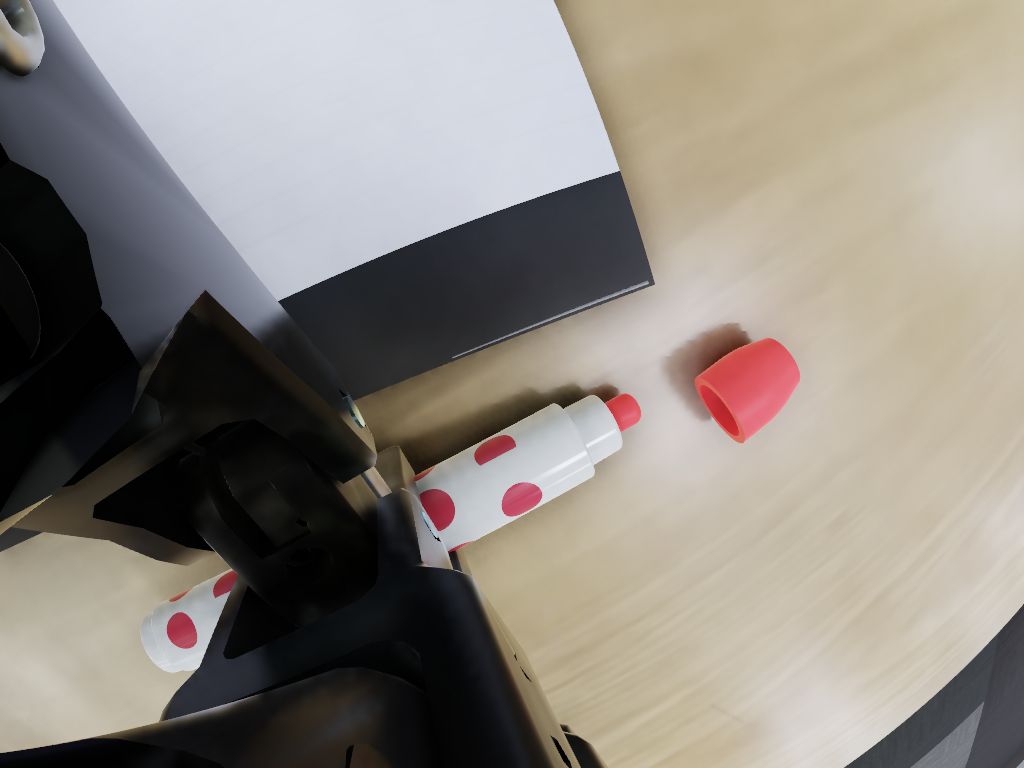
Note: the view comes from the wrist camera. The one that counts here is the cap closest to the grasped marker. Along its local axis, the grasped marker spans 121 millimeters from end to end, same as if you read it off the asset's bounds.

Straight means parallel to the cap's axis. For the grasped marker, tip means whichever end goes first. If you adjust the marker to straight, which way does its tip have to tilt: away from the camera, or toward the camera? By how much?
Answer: Toward the camera, 11 degrees
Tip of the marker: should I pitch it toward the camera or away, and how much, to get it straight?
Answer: Toward, 11°
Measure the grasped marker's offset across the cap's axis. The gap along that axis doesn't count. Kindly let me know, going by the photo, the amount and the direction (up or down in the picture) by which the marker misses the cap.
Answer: Up, 11.5 mm
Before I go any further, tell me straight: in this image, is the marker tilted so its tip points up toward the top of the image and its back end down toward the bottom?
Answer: No
